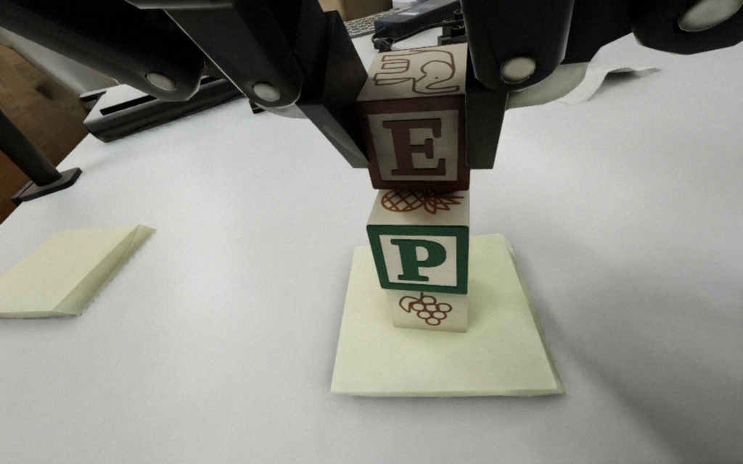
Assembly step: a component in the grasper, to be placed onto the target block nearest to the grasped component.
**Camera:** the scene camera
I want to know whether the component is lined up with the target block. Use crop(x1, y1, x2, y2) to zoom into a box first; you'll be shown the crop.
crop(300, 10, 530, 240)
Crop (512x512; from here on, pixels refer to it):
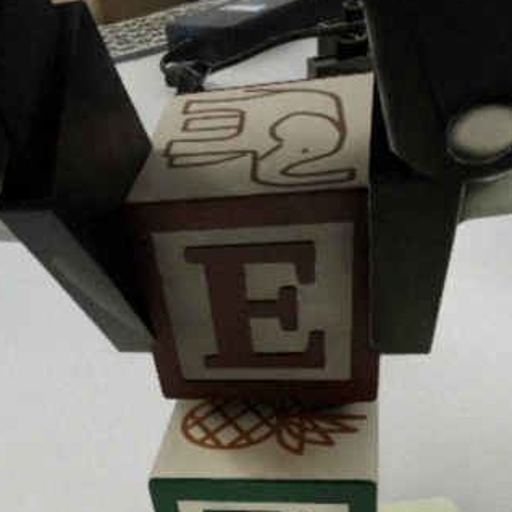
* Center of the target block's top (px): [269, 414]
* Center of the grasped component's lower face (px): [278, 333]
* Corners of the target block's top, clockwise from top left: [188, 361], [380, 354], [379, 484], [144, 481]
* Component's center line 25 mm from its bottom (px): [265, 170]
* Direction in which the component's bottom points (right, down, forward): [0.19, 0.63, 0.75]
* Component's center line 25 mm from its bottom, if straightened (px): [264, 158]
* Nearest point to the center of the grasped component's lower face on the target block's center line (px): [266, 382]
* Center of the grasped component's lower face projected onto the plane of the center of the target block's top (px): [280, 364]

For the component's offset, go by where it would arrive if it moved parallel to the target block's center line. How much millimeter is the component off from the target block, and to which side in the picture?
2.2 mm to the right

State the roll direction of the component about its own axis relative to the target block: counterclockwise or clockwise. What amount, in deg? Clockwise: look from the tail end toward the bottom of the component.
Clockwise, 1°

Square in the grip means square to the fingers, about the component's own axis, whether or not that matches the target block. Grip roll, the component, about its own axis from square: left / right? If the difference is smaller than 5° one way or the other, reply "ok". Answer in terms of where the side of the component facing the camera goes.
ok

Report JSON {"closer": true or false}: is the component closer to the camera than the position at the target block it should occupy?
{"closer": false}

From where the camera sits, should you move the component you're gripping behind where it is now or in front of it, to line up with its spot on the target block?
In front

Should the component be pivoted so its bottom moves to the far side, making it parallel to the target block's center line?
No

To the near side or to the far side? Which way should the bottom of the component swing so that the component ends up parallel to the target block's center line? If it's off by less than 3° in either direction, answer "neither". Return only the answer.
Near side

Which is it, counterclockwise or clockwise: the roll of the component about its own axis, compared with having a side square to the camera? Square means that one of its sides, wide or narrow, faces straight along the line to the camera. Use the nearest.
Clockwise
